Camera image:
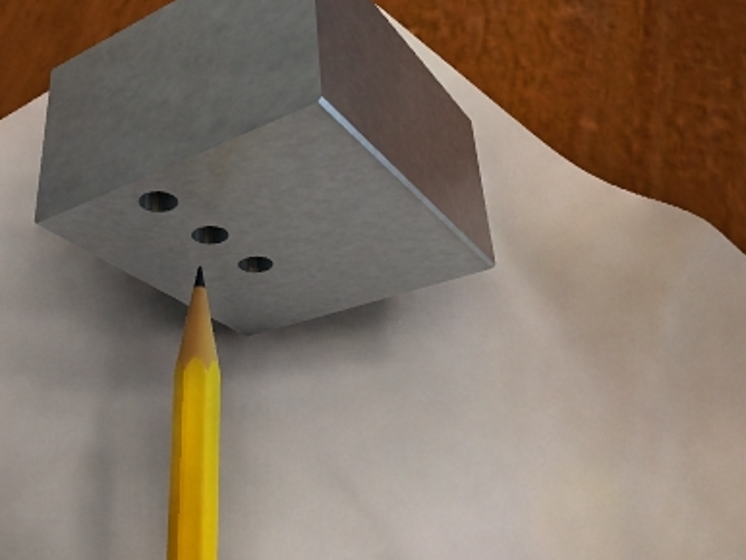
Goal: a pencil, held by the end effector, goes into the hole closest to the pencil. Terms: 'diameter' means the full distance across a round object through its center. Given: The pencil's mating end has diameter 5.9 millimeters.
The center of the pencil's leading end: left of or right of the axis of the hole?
left

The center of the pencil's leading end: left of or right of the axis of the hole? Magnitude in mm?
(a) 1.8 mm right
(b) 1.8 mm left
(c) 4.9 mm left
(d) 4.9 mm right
b

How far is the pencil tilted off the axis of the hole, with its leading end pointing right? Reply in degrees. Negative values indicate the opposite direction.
+1.1

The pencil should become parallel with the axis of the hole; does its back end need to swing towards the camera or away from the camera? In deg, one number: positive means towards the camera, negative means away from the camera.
+4.2

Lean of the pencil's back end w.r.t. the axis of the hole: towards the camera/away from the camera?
away

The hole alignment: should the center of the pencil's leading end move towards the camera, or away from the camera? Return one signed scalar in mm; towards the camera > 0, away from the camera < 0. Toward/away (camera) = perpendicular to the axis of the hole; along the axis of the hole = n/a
-0.2

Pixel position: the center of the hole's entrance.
[210, 235]

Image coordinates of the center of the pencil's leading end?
[200, 265]

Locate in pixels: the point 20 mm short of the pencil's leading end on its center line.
[196, 375]

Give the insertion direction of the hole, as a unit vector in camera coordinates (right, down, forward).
[0.01, -0.88, 0.47]

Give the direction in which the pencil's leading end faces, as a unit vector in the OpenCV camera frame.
[0.03, -0.91, 0.41]

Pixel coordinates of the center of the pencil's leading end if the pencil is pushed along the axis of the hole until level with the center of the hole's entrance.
[200, 234]

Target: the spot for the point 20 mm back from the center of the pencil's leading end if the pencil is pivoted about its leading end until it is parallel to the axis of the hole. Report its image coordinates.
[199, 372]
